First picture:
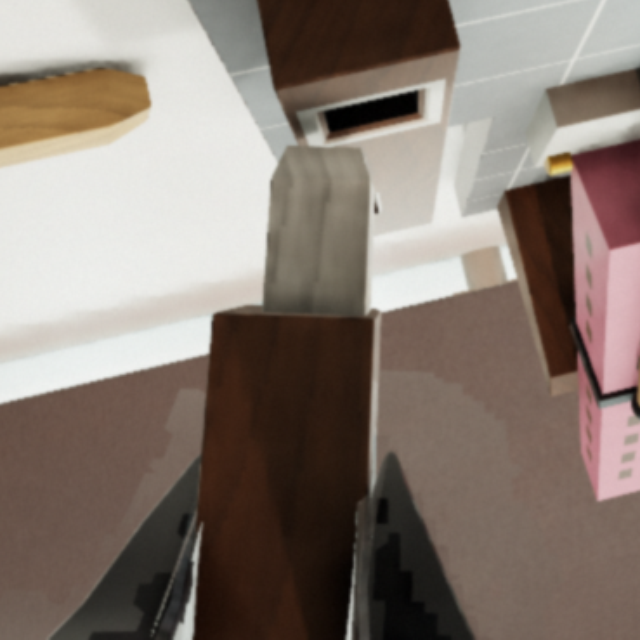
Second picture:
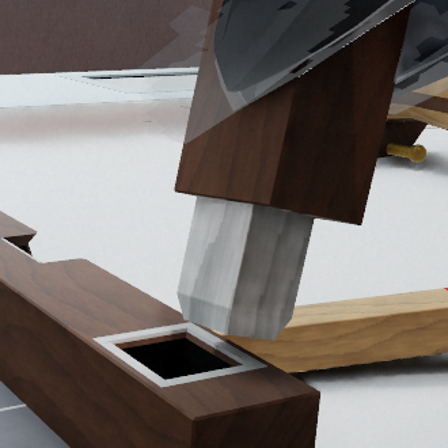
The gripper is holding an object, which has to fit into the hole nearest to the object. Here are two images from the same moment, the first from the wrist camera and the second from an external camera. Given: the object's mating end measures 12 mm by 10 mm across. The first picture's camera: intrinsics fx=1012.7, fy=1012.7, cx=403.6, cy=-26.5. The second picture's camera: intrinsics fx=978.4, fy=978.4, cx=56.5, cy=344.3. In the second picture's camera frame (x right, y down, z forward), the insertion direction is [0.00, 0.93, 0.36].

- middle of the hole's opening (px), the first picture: (373, 117)
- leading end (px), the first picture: (327, 151)
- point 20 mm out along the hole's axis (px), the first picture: (415, 303)
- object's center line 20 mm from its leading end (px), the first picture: (316, 353)
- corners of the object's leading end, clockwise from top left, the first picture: (280, 144), (365, 147), (369, 158), (292, 155)
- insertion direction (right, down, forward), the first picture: [-0.22, -0.90, 0.37]
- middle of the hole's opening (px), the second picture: (177, 352)
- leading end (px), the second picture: (227, 329)
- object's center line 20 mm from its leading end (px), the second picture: (261, 174)
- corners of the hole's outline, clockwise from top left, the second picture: (114, 342), (186, 329), (243, 363), (166, 377)
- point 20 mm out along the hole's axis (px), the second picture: (185, 201)
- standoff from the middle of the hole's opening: 3.3 mm
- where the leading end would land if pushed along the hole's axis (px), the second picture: (226, 353)
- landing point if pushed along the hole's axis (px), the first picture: (321, 122)

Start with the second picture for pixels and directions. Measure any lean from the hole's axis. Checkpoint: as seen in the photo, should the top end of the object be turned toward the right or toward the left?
left

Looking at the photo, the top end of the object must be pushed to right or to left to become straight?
left

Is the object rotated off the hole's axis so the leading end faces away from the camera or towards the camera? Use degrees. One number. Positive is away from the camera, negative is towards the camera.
-14

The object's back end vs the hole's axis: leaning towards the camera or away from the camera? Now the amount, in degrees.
14° away

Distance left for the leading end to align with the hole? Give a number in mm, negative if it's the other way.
6.3

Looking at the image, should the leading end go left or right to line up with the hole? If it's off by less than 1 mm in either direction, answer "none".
left

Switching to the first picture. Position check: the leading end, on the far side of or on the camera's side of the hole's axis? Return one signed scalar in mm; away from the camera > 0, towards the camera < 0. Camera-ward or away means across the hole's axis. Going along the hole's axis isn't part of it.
-2.9

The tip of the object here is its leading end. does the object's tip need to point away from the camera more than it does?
yes

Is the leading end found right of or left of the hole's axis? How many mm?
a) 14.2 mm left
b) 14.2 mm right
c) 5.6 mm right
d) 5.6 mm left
d

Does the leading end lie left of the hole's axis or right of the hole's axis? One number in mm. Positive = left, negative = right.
5.6
